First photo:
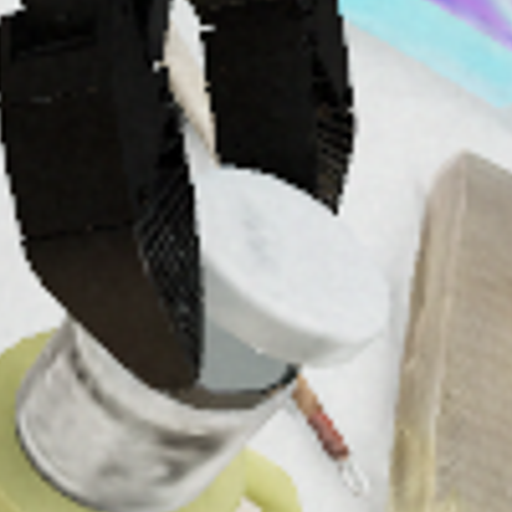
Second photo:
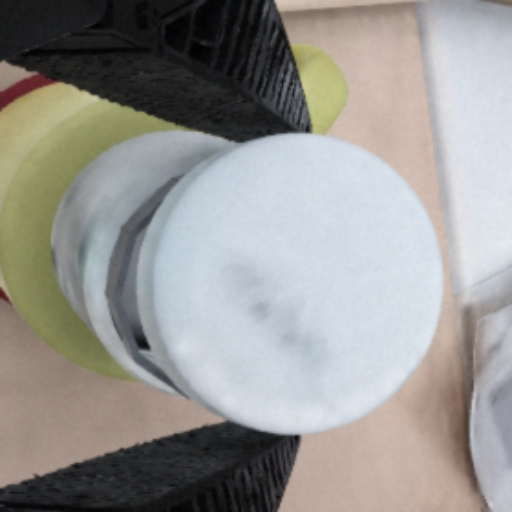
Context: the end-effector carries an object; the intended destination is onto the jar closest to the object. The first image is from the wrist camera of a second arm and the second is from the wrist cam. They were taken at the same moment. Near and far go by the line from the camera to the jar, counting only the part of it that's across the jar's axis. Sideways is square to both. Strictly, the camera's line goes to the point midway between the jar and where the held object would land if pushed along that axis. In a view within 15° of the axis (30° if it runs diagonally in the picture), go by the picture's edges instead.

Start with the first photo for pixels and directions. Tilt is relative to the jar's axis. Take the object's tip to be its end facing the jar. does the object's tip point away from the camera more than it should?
no
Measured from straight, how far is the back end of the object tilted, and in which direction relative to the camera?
12°, away from the camera
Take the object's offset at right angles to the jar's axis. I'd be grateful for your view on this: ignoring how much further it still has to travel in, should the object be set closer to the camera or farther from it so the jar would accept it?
closer
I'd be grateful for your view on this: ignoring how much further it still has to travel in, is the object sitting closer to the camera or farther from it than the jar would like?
farther
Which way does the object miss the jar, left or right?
right
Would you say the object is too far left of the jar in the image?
No
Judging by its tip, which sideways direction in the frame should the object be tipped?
Right
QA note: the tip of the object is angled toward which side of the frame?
Left
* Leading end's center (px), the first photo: (263, 278)
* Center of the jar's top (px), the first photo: (213, 311)
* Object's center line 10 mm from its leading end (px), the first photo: (290, 251)
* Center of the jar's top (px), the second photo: (250, 286)
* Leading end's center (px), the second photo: (294, 282)
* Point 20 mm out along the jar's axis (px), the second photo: (285, 309)
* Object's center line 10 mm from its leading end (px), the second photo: (315, 283)
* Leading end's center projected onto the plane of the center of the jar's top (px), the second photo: (269, 268)
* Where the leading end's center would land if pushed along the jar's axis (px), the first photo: (233, 313)
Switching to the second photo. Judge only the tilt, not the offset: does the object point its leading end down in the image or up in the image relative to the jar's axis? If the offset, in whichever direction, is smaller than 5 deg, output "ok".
Down
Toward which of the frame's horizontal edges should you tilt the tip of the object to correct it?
Toward the top edge
